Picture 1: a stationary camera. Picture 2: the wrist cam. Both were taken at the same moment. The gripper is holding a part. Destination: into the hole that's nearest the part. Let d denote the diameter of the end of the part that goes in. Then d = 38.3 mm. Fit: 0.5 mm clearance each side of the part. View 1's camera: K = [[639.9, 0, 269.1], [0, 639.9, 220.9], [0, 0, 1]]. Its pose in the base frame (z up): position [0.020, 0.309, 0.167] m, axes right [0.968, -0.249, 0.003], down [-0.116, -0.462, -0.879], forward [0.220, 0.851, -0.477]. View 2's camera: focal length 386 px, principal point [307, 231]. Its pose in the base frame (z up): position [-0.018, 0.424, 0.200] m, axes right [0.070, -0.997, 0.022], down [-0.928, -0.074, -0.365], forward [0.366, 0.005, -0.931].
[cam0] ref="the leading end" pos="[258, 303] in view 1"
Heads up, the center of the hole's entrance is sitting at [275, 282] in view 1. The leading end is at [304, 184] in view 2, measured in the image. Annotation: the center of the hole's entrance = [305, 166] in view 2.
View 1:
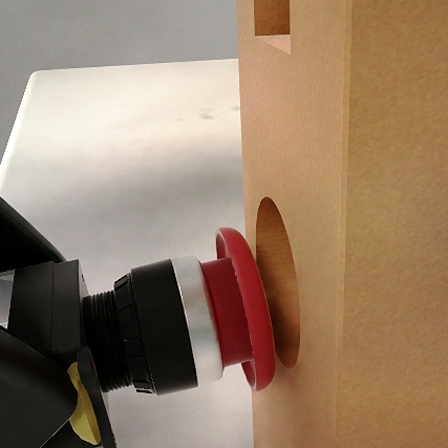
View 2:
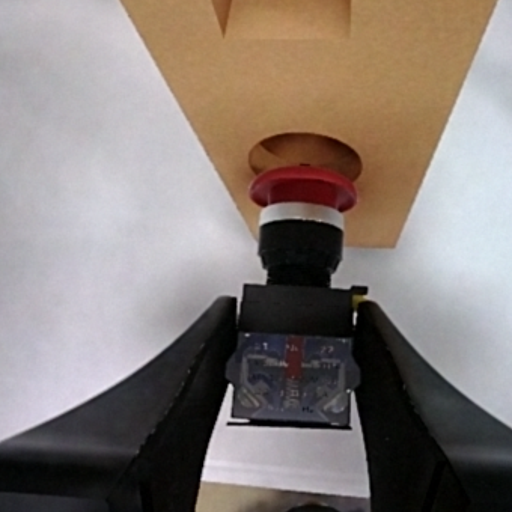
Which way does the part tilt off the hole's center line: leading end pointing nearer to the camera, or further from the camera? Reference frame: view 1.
Nearer

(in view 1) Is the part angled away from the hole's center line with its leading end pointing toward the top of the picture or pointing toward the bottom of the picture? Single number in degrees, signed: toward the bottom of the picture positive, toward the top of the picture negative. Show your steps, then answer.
Leading end at [258, 303]
30 mm back along its center line: [129, 334]
If it were straight, that would be at [127, 322]
The difference has a component of 12.0 px toward the bottom of the picture
At about 4.55 px/mm, that's 12.0 / 4.55 = 2.6 mm
Its rear end leans asin(2.6 / 30) = 5° that way, so its leading end points toward the top of the picture
Final answer: -5

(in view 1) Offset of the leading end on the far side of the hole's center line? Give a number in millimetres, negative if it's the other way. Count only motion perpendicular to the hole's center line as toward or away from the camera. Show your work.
View 1: leading end at [258, 303], hole at [275, 282]
View 2: leading end at [304, 184], hole at [305, 166]
Let g be the gap along the axis, d the offset away from view 1's camera, and s the offset downward in view 1
s ≈ 4.2 mm
In view 1 it looks 4.5 mm out along the axis: 0.98 g + 0.22 d = 4.5
In view 2 it looks 0.1 mm across the axis (right is positive): -0.8 d + 0.6 s = 0.1
Solving: g = 3.9 mm, d = 3.0 mm
Final answer: 3.0
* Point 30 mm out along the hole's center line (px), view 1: [142, 300]
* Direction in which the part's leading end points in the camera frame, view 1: [0.96, -0.21, 0.19]
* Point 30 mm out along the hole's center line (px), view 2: [298, 248]
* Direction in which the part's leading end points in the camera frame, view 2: [0.05, -0.96, 0.28]
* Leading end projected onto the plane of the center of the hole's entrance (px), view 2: [304, 174]
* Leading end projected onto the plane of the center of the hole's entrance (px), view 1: [275, 300]
